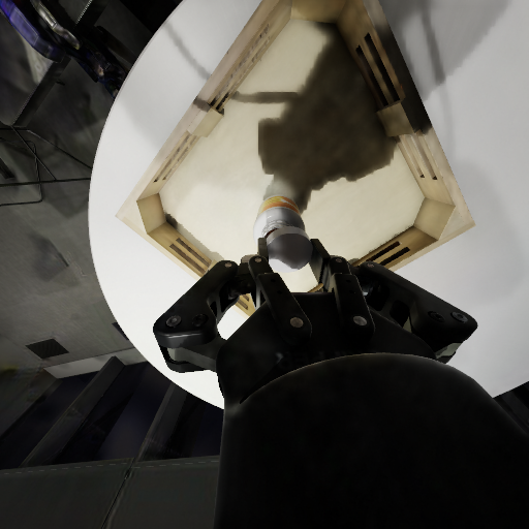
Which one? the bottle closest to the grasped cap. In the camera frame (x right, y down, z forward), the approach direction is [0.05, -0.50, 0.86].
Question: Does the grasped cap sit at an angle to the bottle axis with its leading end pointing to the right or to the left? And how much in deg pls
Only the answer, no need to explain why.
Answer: 4.3 deg left
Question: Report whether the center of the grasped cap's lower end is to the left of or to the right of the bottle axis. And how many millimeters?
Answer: 7 mm right
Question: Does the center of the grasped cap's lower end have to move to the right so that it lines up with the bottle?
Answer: No
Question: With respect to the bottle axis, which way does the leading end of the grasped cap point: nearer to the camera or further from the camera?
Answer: Nearer
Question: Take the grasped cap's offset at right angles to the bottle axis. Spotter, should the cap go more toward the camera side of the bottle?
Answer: No
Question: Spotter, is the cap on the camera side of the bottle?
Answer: Yes
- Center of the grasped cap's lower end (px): (287, 247)
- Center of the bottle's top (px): (279, 244)
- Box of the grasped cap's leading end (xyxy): [263, 226, 310, 265]
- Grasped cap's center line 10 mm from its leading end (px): (288, 253)
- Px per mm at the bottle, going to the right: 1.0
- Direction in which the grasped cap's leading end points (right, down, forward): [-0.04, -0.62, 0.78]
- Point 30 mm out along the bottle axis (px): (279, 258)
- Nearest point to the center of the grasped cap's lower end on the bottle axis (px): (279, 251)
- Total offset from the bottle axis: 8 mm
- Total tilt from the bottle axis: 10.0 deg
